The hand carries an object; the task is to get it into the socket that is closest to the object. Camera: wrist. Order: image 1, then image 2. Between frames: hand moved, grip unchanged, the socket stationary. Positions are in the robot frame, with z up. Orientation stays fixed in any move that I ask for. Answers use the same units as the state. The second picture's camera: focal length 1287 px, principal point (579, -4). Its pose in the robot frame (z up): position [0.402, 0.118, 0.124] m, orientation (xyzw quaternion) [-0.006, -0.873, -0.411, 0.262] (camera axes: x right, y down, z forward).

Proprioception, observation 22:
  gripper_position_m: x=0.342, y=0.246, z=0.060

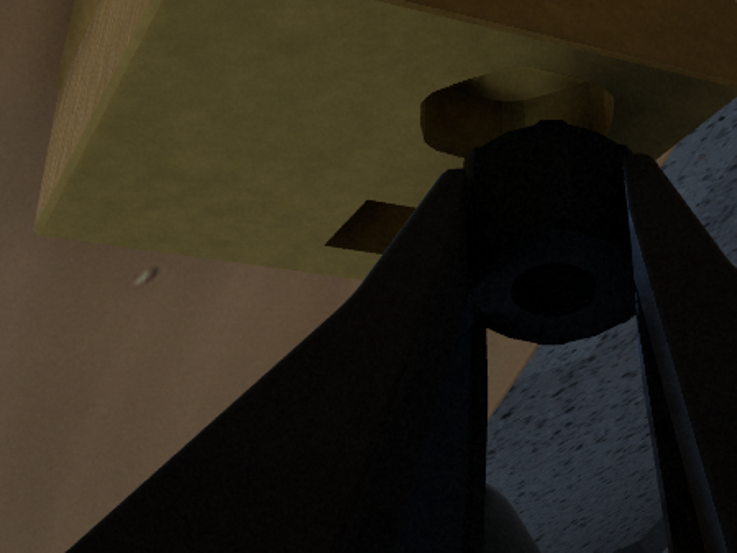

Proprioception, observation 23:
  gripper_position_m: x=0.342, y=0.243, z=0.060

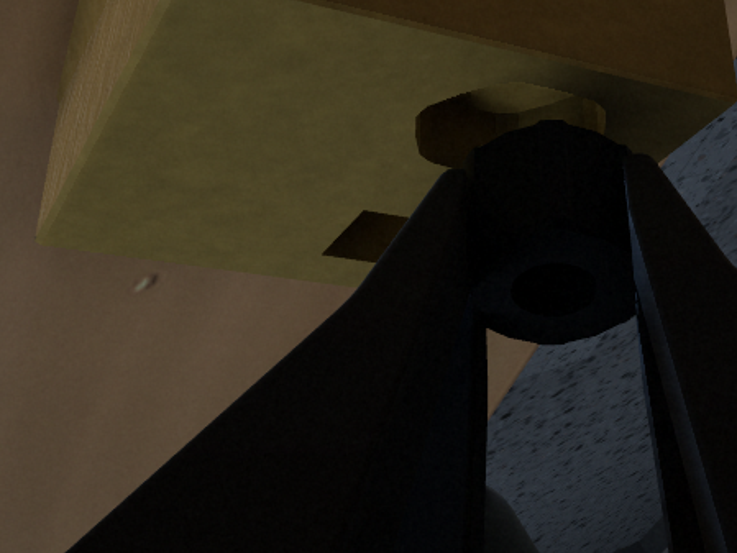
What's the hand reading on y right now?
0.243
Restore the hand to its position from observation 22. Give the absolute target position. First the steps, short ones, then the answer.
Now at x=0.342, y=0.243, z=0.060
Move by x=0.000, y=0.003, z=0.000
x: 0.342 + 0.000 = 0.342
y: 0.243 + 0.003 = 0.246
z: 0.060 + 0.000 = 0.060
Answer: x=0.342, y=0.246, z=0.060
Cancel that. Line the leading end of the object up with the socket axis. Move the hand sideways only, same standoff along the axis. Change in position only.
x=0.003, y=0.004, z=-0.002
